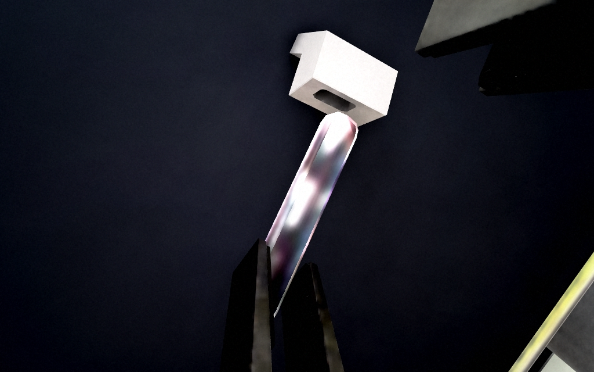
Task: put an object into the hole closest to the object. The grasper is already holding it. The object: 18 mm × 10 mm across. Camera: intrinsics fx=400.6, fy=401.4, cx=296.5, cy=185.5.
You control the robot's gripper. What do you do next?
Swing the object's back end 9° right and 4° to the near side, pivoting on its leading end. Shift the object 7.3 mm left and 7.2 mm to the far side. Then slide it straight in.
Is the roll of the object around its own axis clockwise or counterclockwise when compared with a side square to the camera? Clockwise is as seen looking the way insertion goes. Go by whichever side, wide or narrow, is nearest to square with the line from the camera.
Clockwise
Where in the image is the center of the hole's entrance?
(334, 101)
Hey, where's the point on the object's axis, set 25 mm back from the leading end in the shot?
(323, 162)
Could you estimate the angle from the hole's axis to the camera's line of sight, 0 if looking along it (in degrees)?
64
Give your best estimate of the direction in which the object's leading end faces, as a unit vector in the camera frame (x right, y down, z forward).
[0.42, -0.90, 0.14]
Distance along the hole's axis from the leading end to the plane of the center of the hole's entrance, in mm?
9.8 mm
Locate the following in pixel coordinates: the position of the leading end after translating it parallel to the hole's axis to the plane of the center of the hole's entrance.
(350, 98)
